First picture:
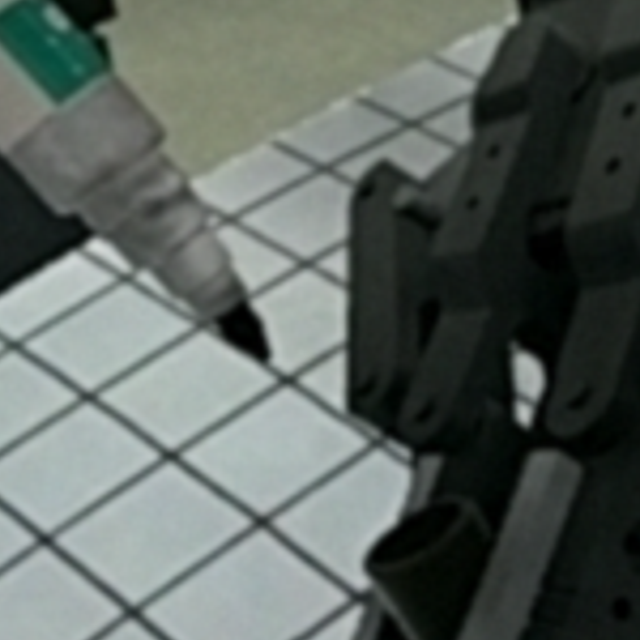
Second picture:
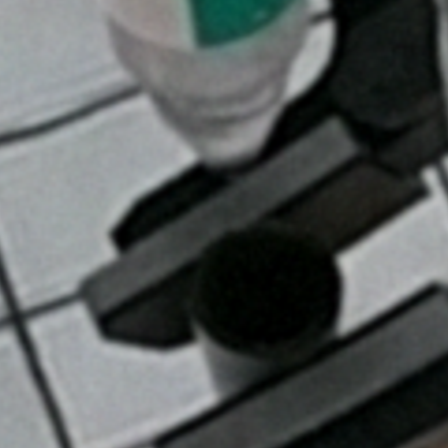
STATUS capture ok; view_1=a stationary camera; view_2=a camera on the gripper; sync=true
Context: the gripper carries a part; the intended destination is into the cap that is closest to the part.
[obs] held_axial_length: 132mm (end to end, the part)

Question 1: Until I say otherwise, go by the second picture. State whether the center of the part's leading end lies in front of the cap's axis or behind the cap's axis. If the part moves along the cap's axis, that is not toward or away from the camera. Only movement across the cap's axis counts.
behind
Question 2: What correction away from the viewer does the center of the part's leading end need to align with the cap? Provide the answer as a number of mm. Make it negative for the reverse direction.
-2
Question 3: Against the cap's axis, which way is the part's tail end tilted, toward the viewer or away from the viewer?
away
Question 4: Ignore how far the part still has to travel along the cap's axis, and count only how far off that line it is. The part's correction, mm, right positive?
2 mm
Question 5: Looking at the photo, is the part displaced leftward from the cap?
Yes
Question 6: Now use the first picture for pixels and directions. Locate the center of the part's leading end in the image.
[268, 360]
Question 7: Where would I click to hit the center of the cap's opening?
[415, 533]
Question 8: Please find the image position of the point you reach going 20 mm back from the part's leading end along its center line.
[158, 225]
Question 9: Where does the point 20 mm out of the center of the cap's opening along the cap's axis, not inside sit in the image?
[321, 397]
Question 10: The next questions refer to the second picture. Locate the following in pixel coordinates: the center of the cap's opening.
[265, 287]
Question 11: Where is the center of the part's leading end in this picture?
[231, 171]
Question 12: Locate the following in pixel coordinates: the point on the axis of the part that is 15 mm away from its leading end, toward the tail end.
[220, 97]
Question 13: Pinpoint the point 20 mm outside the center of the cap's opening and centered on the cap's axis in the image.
[259, 218]
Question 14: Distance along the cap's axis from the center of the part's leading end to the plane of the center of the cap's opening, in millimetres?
27 mm
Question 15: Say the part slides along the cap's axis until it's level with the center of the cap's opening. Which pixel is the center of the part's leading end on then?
[242, 269]
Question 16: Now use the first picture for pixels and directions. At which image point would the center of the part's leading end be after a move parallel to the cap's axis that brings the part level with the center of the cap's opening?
[395, 539]
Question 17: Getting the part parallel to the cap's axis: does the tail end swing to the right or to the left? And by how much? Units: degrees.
1° right
